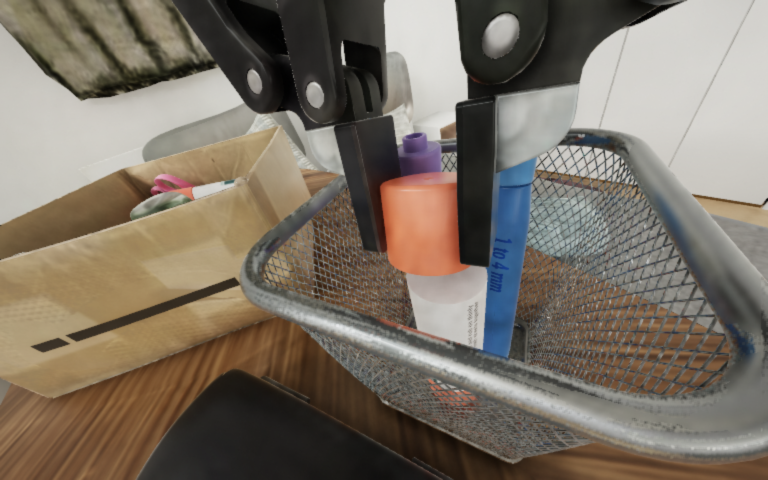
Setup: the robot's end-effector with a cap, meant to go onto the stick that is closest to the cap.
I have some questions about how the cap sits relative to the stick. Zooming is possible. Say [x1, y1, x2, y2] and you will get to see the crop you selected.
[350, 140, 560, 350]
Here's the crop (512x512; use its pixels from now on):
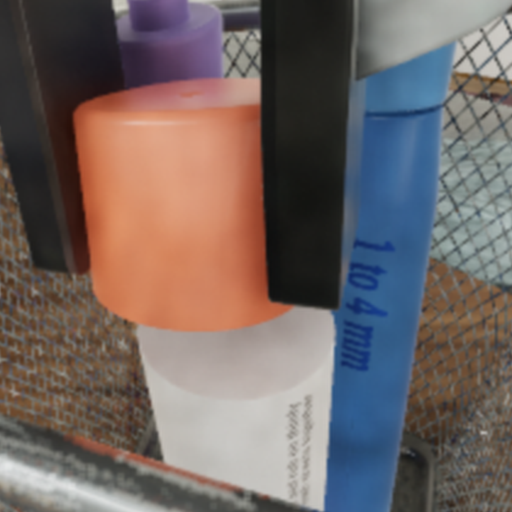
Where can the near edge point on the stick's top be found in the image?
(241, 401)
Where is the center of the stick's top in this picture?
(231, 322)
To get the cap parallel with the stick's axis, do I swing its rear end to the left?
Yes
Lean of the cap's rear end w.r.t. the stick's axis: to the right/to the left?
Right
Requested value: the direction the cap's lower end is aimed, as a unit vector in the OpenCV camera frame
[0.10, 0.92, 0.37]
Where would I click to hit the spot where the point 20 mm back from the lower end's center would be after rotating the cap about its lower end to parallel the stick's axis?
(180, 147)
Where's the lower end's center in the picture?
(196, 279)
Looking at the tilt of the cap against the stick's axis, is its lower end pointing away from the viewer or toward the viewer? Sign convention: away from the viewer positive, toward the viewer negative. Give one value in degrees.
-15
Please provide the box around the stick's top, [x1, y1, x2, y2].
[137, 262, 334, 401]
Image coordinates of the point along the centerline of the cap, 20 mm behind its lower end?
(192, 130)
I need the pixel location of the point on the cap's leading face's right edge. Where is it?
(306, 277)
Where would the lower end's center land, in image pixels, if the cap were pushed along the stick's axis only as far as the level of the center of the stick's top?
(201, 318)
